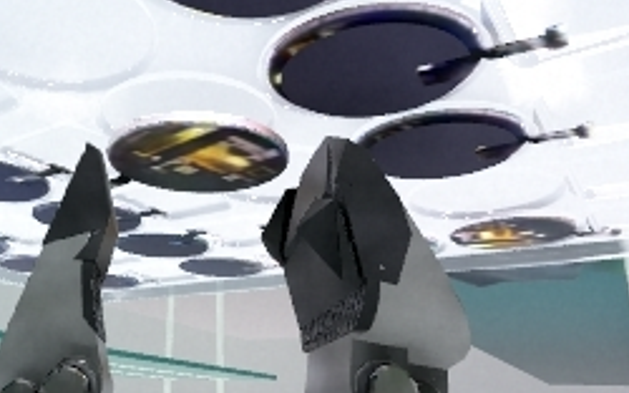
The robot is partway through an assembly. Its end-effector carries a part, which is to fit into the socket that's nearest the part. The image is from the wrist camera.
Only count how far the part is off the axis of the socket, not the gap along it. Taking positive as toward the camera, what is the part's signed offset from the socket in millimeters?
+5.7 mm
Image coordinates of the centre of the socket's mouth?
(186, 124)
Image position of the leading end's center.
(197, 151)
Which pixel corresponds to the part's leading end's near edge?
(199, 110)
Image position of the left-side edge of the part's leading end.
(108, 148)
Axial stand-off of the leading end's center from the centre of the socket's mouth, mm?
10.1 mm
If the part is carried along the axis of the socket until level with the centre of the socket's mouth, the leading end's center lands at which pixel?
(198, 115)
